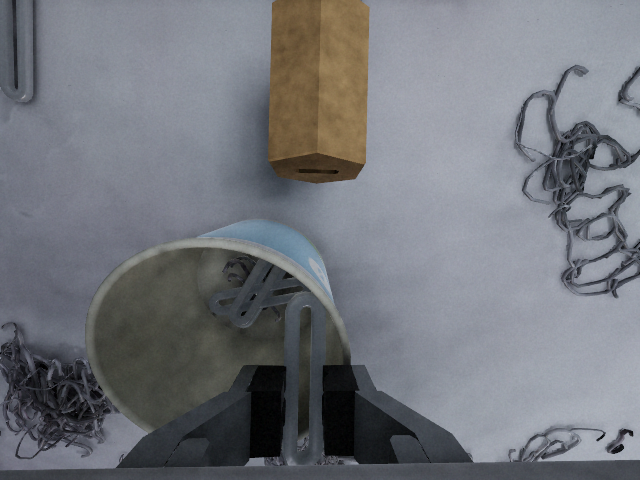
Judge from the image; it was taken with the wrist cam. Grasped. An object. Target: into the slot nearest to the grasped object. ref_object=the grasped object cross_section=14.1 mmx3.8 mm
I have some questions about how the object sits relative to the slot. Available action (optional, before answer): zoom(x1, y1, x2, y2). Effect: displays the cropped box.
zoom(120, 120, 440, 440)
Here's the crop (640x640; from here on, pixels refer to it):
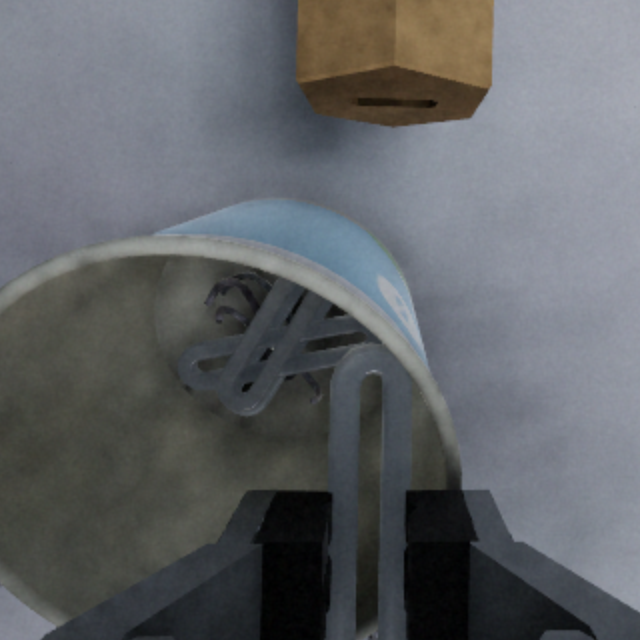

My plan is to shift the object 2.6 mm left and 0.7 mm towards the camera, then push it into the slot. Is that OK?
No. That move goes the wrong way. Turn the object 12.6° counterclockwise, as seen from its tail end. Shift the object 2.6 mm right and 0.7 mm towards the camera. Then push it straight in.

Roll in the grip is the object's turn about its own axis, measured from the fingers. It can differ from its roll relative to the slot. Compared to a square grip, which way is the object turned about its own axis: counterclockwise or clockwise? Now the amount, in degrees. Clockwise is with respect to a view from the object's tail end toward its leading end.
clockwise, 11.4°
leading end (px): [372, 343]
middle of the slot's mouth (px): [393, 102]
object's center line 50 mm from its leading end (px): [366, 636]
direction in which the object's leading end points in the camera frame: [0.02, -1.00, 0.02]
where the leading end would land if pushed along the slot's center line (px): [378, 103]
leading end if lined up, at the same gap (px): [387, 345]
